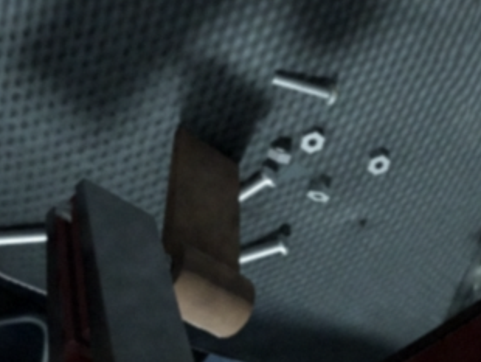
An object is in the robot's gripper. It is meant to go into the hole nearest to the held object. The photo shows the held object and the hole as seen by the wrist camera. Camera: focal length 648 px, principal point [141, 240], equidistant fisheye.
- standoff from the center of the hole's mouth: 1 mm

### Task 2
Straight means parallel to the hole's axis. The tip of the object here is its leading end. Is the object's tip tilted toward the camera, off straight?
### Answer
No.

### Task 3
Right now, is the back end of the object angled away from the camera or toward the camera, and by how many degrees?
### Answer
Toward the camera, 4 degrees
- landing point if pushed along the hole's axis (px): [166, 270]
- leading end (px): [164, 269]
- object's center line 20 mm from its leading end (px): [108, 235]
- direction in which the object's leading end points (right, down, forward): [0.73, 0.45, 0.51]
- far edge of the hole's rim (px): [153, 266]
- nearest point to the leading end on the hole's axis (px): [160, 269]

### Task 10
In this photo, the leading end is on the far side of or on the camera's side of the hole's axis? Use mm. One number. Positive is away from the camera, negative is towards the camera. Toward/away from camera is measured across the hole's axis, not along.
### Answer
-2

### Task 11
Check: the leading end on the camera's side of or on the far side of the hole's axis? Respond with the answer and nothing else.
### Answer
camera's side

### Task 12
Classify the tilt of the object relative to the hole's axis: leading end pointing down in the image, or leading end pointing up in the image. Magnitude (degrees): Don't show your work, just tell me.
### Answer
3 degrees down
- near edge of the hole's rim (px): [170, 275]
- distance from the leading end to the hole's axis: 2 mm
